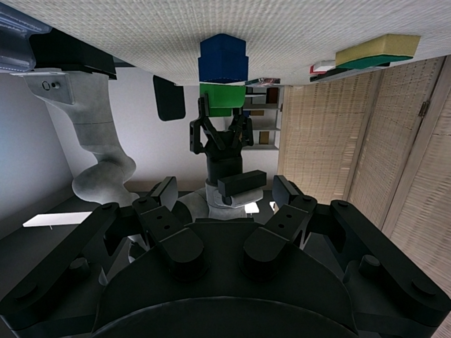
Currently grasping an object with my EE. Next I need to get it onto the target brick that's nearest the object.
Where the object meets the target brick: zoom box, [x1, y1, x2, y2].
[180, 30, 280, 130]
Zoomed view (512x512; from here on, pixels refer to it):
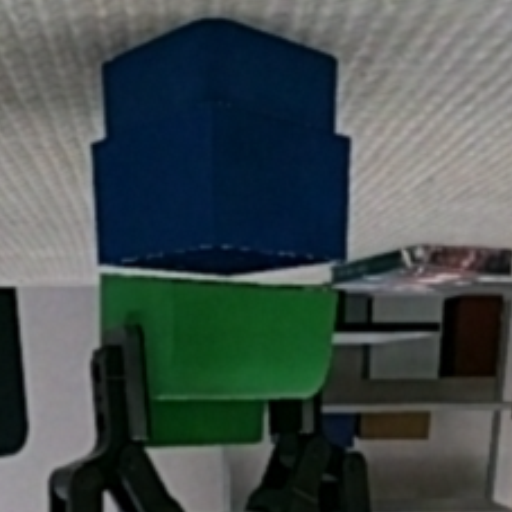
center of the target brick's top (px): x=221, y=263
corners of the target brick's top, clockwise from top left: x=96, y=265, x=214, y=245, x=347, y=261, x=227, y=277
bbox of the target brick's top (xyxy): [96, 245, 347, 277]
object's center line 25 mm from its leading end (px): x=211, y=357
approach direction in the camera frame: [-0.01, -0.93, -0.36]
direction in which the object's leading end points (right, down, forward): [0.06, -0.88, -0.46]
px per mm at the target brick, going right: 2.8
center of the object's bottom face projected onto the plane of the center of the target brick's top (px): x=215, y=263
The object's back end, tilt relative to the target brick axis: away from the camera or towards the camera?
away
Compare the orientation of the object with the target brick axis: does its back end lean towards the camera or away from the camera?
away
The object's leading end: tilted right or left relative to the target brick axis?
right
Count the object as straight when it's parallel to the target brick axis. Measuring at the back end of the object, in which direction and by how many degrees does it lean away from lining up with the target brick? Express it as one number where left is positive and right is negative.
+4°
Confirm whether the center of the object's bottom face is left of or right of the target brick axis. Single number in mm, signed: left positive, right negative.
2
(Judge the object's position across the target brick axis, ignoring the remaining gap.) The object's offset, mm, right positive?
-2 mm
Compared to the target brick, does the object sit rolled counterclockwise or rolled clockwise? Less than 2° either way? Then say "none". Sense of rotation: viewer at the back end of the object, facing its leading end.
counterclockwise
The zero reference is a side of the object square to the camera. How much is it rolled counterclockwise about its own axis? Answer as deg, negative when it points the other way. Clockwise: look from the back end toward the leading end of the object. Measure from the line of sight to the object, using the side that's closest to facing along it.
-29
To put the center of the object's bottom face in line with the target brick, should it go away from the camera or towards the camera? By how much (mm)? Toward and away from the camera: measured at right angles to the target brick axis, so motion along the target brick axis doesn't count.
Can't tell exactly from this view: somewhere between 15 mm towards and 11 mm away. I'd look again from closer, or from another side.
